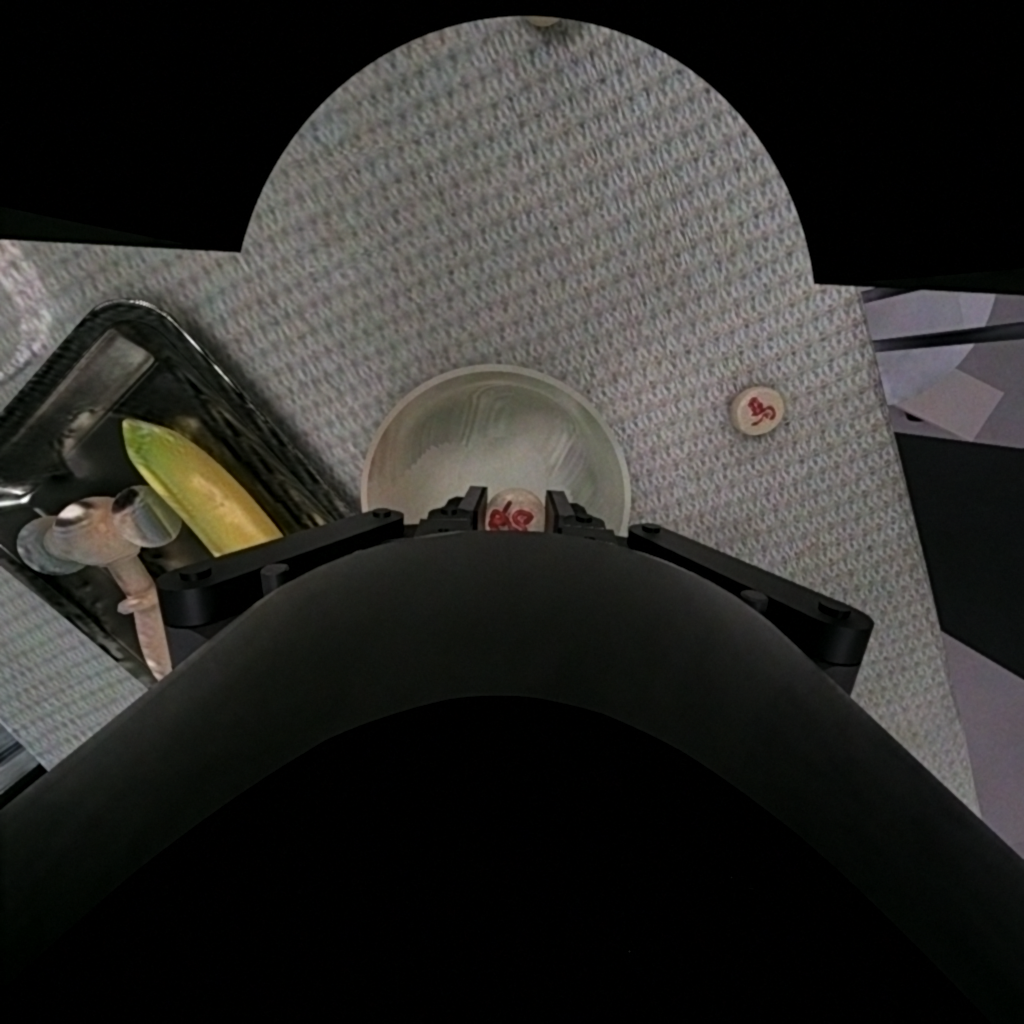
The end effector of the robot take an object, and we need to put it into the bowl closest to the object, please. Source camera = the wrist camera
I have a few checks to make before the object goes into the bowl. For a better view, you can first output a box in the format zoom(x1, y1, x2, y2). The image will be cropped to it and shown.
zoom(210, 150, 820, 760)
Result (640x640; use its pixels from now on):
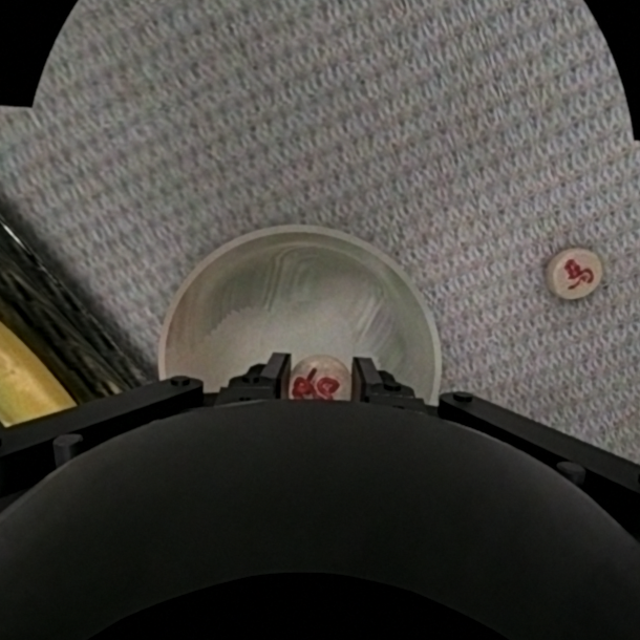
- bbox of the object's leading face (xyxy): [290, 353, 350, 409]
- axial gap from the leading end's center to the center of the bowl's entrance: 15.7 mm
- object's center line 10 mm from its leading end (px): (320, 391)
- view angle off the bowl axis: 16 deg
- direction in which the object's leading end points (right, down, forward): [0.02, -0.35, 0.94]
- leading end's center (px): (320, 382)

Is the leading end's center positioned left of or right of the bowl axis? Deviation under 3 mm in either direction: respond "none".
right

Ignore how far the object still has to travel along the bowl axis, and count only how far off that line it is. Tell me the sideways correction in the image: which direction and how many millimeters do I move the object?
Left, 9.2 mm
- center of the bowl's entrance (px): (298, 373)

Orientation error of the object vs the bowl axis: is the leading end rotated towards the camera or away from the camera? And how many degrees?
towards, 4 deg

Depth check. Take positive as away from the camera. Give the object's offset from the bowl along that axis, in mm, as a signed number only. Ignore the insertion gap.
-2.7

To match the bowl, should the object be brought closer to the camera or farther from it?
Farther
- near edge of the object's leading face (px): (325, 353)
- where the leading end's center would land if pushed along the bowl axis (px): (321, 371)
